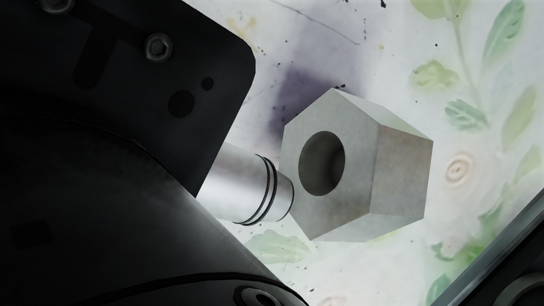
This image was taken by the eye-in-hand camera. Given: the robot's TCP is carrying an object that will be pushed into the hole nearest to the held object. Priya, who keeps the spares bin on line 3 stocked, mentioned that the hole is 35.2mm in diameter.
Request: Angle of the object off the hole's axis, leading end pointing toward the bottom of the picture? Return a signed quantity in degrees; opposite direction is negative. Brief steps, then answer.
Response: Leading end at (278, 198)
30 mm back along its center line: (230, 183)
If it were straight, that would be at (228, 193)
The difference has a component of 10.1 px toward the top of the picture
At about 2.15 px/mm, that's 10.1 / 2.15 = 4.7 mm
Its tail end leans asin(4.7 / 30) = 9° that way, so its leading end points toward the bottom of the picture
=> 9
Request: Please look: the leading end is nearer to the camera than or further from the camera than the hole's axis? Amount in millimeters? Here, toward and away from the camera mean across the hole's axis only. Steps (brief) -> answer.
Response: Leading end at (278, 198), hole at (320, 163)
Gap along the axis ≈ 20.6 mm
Pushed straight in, it lands at (307, 202)
Its miss has a component of 6.8 px further from the camera
Scale that way ≈ 1.28 px/mm
Offset = 6.8 / 1.28 = 5.3 mm
=> 5.3 mm further
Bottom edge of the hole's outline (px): (315, 196)
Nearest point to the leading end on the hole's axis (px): (291, 157)
